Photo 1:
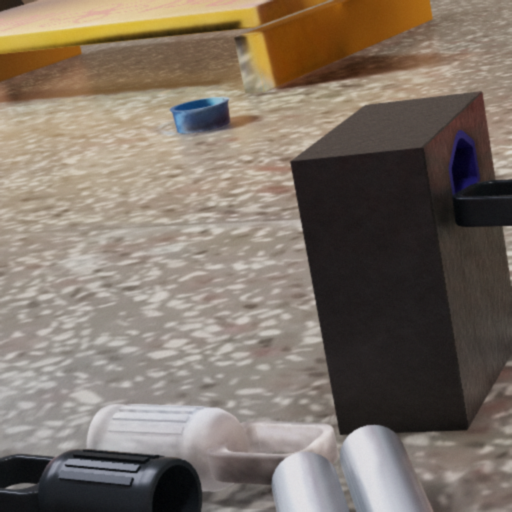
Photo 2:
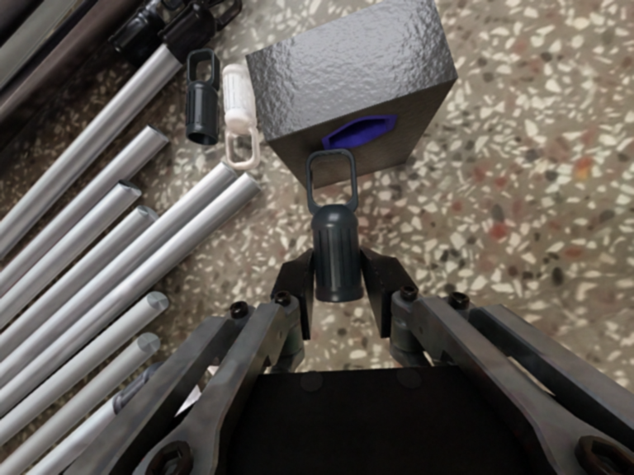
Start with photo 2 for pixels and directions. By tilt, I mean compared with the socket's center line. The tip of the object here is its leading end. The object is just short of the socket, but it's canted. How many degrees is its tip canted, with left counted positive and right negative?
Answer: -10°
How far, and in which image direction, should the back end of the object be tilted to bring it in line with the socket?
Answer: 10° to the right
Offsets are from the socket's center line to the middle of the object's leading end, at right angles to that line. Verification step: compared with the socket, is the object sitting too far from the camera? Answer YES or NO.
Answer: YES
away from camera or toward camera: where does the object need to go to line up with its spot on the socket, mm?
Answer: toward camera, 5.2 mm
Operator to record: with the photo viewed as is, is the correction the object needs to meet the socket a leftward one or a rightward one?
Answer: Rightward
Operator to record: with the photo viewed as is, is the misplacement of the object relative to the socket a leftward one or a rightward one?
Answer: Leftward
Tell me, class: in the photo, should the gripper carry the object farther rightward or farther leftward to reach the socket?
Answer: It should carry it farther rightward.
